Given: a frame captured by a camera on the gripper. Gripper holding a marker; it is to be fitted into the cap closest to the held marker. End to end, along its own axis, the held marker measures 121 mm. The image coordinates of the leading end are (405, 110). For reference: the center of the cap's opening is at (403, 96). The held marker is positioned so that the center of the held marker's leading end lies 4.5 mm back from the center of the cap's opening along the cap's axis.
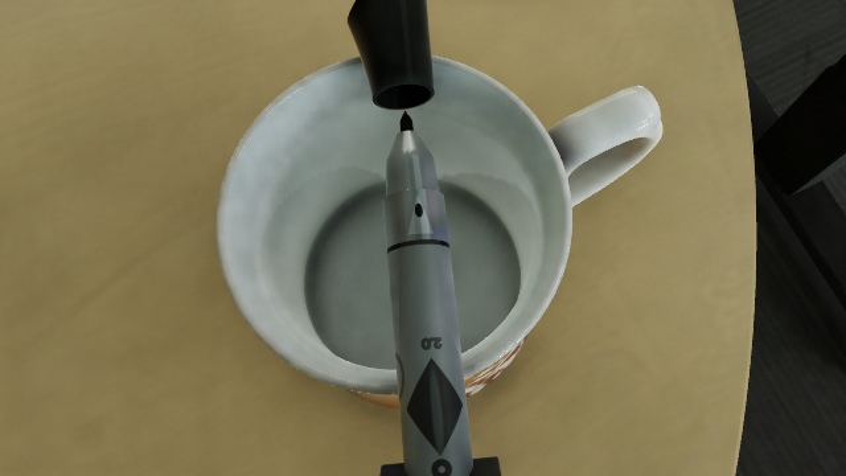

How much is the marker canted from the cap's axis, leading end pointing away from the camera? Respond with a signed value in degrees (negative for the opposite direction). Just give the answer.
1
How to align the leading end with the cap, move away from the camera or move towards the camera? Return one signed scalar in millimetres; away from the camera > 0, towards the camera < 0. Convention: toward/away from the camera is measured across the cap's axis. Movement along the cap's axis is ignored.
2
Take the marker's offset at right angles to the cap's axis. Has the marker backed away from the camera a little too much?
No
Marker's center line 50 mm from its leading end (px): (423, 304)
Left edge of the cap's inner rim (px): (376, 99)
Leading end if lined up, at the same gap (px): (405, 112)
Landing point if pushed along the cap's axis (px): (403, 93)
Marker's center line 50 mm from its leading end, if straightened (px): (426, 304)
